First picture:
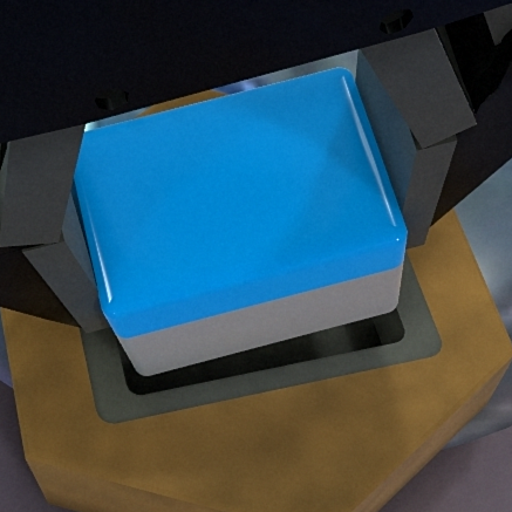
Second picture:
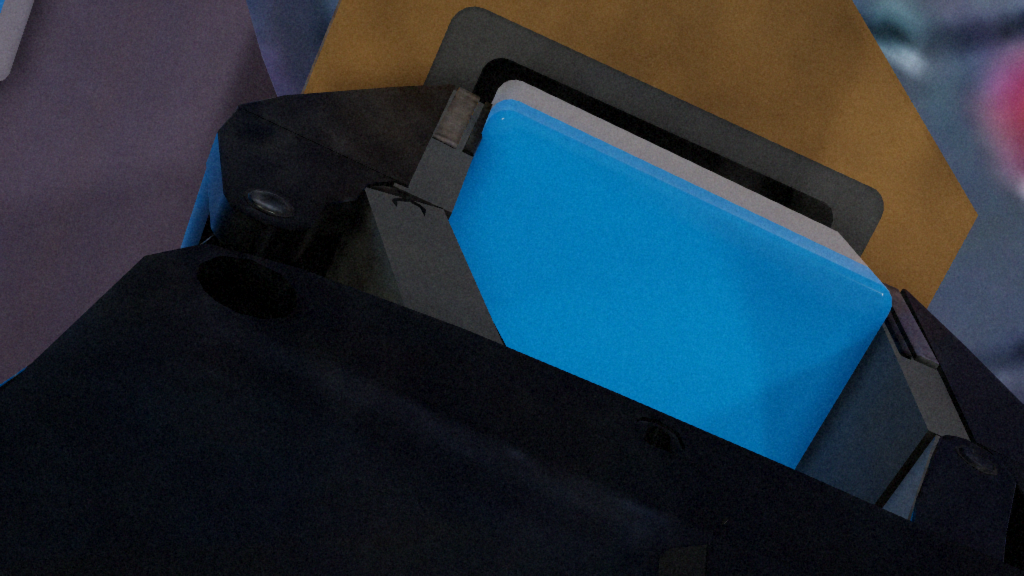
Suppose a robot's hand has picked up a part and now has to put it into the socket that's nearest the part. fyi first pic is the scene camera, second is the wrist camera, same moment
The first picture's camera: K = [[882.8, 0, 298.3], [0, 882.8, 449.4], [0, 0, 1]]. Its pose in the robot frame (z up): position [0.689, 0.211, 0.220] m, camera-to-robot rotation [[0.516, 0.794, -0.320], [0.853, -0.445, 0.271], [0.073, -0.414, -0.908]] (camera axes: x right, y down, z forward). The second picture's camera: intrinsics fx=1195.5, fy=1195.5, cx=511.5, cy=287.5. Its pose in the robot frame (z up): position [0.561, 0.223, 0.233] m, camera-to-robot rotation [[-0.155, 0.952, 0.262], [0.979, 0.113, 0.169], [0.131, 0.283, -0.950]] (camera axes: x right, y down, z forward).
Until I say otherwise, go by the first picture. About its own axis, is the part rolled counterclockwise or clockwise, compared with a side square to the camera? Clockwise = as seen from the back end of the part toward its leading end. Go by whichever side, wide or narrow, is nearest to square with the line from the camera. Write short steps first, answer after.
Across its leading end, its midline runs from (119, 297) to (373, 231)
Square to the camera, that would run from (118, 289) to (376, 238)
So it's rolled about 4° counterclockwise
Answer: Counterclockwise
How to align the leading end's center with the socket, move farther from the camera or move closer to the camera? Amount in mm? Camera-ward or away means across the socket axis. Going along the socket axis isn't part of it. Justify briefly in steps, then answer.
The first picture: leading end at (247, 264), socket at (247, 282)
The second picture: leading end at (618, 273), socket at (609, 264)
Let g be the gap along the axis, d the offset away from the first picture's camera, and s the offset to the right in the first picture
s ≈ -0.1 mm
In the first picture it looks 3.5 mm out along the axis: 0.58 g + 0.82 d = 3.5
In the second picture it looks 0.3 mm across the axis (right is positive): 0.98 d + 0.2 s = 0.3
Solving: g = 5.6 mm, d = 0.3 mm
Answer: 0.3 mm closer
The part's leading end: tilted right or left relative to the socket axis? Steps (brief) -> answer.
Leading end at (247, 264)
20 mm back along its center line: (235, 206)
If it were straight, that would be at (249, 194)
The difference has a component of 13.4 px left
At about 5.76 px/mm, that's 13.4 / 5.76 = 2.3 mm
Its back end leans asin(2.3 / 20) = 7° that way, so its leading end points right
Answer: Right
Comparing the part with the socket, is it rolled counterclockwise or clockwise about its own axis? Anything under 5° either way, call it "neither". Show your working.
Across its leading end, its midline runs from (119, 297) to (373, 231)
Matched to the socket, that would run from (119, 298) to (373, 230)
So it's rolled about 1° clockwise
Answer: neither
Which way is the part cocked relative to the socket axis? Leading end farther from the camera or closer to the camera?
Farther
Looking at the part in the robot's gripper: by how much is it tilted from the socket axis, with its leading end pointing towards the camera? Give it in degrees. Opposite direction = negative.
-7
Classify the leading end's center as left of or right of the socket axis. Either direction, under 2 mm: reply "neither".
neither
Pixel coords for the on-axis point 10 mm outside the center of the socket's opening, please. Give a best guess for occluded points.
(248, 251)
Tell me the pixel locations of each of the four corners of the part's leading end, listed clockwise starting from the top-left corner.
(101, 218), (348, 155), (401, 312), (138, 381)
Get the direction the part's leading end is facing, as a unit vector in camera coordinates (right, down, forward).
[0.04, 0.30, 0.95]
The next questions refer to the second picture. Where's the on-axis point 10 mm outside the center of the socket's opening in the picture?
(624, 283)
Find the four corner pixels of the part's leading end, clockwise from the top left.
(505, 71), (849, 235), (721, 456), (395, 309)
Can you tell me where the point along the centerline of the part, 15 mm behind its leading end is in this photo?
(624, 307)
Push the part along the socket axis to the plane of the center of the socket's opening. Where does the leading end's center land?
(610, 262)
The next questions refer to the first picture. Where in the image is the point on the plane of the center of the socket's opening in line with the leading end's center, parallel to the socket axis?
(246, 281)
